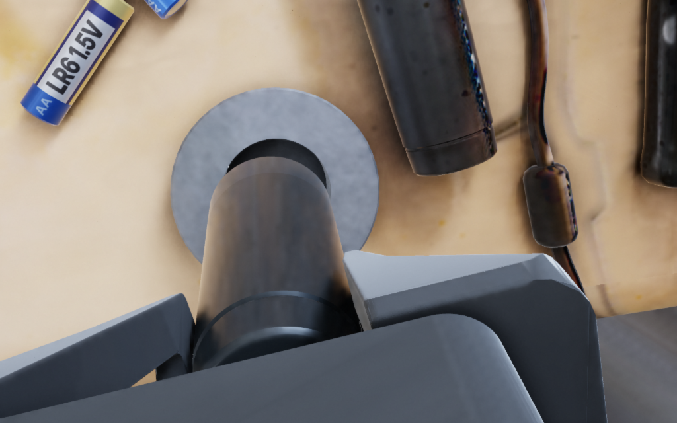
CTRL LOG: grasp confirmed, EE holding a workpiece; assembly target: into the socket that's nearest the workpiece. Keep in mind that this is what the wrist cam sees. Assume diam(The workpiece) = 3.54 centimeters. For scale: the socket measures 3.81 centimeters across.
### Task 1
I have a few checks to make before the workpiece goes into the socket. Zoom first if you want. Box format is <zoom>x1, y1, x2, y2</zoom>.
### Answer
<zoom>70, 43, 450, 423</zoom>
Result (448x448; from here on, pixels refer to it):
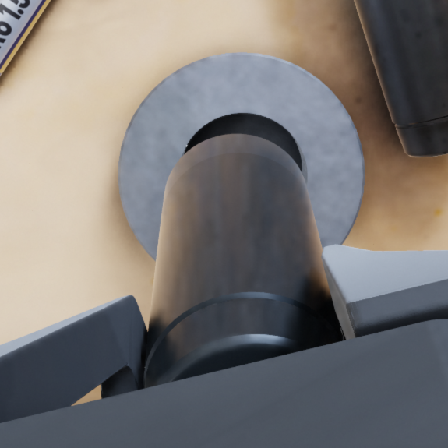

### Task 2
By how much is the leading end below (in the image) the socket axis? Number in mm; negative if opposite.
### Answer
0.5

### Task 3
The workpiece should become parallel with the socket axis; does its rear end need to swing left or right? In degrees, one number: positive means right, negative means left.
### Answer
-1

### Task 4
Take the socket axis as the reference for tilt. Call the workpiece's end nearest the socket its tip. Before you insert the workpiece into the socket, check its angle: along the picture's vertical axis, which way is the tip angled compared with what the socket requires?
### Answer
Up

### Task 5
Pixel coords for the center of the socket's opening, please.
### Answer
(243, 177)

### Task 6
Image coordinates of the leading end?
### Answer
(236, 201)

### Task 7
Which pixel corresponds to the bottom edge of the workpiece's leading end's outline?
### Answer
(237, 264)

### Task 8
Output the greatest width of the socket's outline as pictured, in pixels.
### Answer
129 px

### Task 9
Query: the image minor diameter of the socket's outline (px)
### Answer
127 px

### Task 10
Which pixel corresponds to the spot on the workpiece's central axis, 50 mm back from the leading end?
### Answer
(243, 302)

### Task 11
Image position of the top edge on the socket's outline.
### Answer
(242, 112)

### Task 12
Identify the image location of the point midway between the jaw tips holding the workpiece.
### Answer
(238, 303)

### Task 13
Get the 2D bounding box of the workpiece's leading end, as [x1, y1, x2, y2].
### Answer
[164, 133, 307, 264]

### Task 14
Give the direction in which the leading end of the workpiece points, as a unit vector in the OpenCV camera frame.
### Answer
[-0.12, -0.39, 0.92]

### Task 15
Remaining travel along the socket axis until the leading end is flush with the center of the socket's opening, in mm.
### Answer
Hard to tell when looking along the axis: roughly 21 to 46 mm. A side view would settle it.

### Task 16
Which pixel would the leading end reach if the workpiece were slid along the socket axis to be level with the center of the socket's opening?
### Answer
(235, 179)
